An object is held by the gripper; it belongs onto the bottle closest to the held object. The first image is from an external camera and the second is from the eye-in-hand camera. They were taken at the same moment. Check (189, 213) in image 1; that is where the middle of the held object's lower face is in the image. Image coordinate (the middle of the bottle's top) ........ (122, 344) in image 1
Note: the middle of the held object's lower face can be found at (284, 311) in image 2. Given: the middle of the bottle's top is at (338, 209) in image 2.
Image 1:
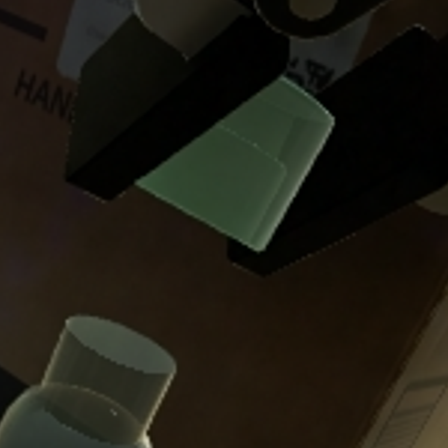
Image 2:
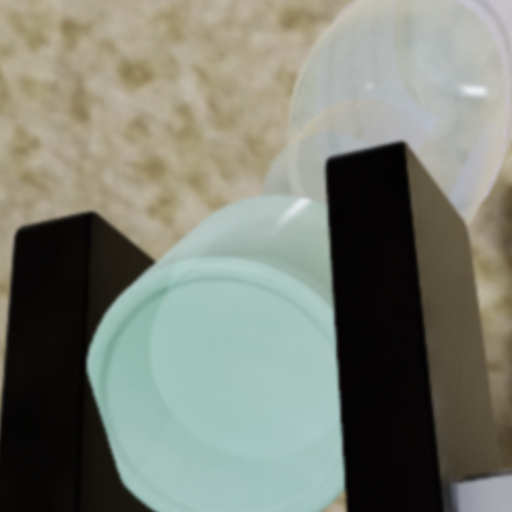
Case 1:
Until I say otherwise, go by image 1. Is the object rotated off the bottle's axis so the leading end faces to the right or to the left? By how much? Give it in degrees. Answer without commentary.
left, 4°
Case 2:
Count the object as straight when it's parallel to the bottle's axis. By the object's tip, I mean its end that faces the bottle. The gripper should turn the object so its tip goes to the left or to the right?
So the tip goes to the right.
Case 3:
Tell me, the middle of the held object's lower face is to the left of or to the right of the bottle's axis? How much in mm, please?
right, 1.3 mm
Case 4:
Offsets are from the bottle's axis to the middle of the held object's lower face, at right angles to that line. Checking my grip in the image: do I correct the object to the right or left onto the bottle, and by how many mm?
Left, 1.3 mm
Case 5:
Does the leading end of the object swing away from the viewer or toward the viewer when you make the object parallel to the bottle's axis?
away
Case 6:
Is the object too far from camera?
No
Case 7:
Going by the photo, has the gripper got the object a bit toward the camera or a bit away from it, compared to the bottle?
A bit toward the camera, 1.1 mm.
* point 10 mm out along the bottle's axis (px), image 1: (147, 287)
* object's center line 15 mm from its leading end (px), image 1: (239, 117)
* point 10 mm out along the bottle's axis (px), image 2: (313, 244)
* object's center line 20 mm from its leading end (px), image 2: (226, 399)
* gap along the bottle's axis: 22.9 mm
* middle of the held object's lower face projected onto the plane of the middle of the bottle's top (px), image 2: (347, 220)
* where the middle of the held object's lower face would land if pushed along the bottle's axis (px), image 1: (128, 349)
